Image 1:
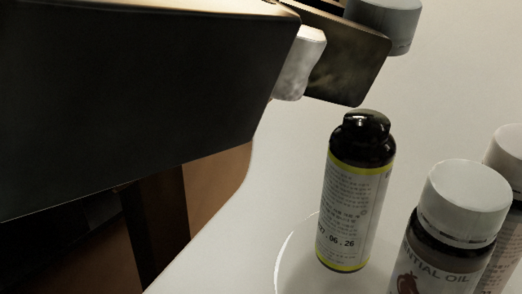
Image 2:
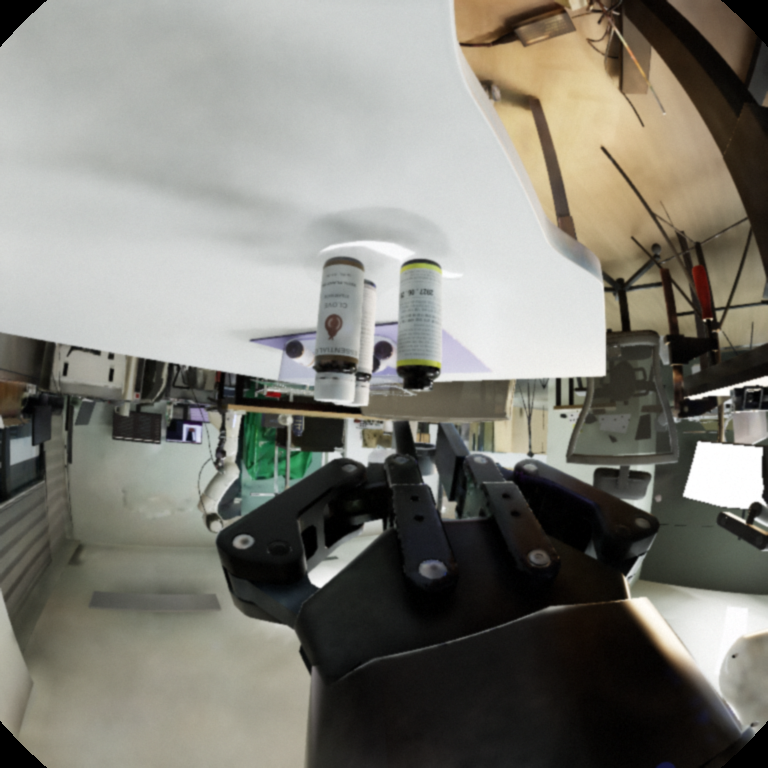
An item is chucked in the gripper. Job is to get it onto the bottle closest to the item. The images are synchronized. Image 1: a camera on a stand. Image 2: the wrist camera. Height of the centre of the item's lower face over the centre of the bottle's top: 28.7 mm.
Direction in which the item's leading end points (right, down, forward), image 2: [0.05, -1.00, 0.00]
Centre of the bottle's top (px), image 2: x=417, y=389

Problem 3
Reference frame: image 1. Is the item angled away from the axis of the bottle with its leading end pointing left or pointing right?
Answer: Left

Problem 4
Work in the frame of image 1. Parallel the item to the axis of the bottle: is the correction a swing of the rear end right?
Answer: No
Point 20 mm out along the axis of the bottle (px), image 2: x=416, y=428
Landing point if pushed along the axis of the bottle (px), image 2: x=421, y=389
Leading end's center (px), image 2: x=418, y=445

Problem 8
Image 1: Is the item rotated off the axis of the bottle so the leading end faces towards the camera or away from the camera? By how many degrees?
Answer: 4° towards
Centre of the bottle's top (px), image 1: x=366, y=121
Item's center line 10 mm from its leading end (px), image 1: x=382, y=9

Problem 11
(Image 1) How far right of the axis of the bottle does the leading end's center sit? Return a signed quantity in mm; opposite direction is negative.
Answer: -2

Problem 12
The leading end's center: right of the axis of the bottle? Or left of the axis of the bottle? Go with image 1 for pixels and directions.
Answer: Left
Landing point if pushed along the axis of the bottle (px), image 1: x=359, y=120
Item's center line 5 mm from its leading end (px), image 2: x=418, y=454
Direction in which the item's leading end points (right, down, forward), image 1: [-0.12, 0.81, 0.57]
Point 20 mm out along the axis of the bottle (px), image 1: x=377, y=68
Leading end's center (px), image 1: x=373, y=41

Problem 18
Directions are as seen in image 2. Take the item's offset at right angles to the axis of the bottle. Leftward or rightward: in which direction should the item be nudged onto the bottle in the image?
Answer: Leftward
